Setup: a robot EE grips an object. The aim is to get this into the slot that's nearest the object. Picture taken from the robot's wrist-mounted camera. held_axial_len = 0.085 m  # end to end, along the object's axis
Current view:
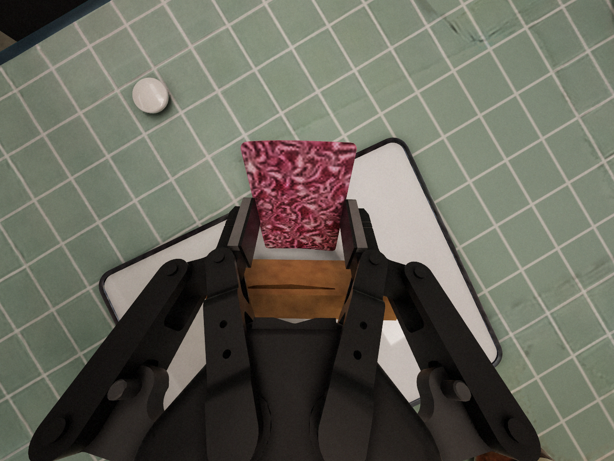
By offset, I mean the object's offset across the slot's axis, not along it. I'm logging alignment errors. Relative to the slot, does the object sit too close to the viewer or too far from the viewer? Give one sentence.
It sits too far from the viewer.

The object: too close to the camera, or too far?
Too far

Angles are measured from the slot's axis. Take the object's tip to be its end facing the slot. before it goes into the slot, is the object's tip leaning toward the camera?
no

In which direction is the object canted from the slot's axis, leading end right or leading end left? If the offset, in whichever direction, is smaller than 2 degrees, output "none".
none

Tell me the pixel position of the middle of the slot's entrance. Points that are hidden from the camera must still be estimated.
[291, 286]

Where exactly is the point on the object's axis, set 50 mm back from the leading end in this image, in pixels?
[299, 200]

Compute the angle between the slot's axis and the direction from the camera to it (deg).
44 degrees

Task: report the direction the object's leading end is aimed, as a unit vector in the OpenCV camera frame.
[-0.02, 0.67, 0.74]

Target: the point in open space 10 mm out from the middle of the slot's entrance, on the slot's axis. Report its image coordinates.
[290, 275]

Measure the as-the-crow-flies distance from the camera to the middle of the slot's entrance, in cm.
13.1 cm

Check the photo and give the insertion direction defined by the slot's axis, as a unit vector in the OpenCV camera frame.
[0.00, 0.87, 0.49]

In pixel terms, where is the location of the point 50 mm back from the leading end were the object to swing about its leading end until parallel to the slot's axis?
[299, 188]

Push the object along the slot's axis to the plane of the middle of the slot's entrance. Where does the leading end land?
[300, 254]
